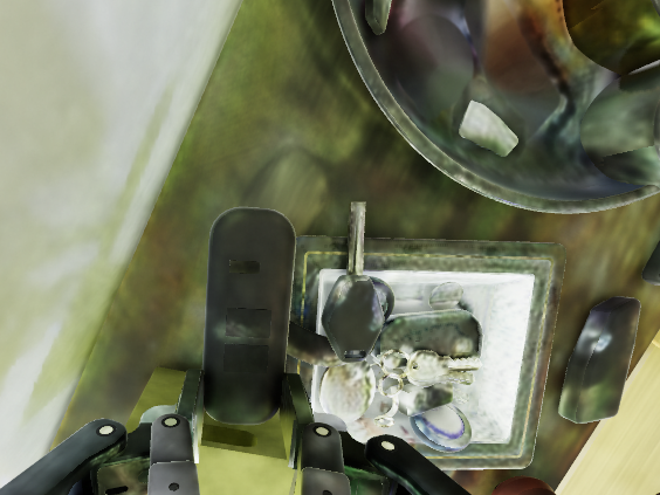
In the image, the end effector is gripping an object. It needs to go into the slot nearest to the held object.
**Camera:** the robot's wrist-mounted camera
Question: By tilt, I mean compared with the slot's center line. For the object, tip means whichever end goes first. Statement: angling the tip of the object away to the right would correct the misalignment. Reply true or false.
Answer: false

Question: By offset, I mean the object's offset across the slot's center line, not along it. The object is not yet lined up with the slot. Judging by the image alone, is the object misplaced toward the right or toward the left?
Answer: Toward the right

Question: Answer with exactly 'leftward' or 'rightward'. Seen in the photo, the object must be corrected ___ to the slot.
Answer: leftward
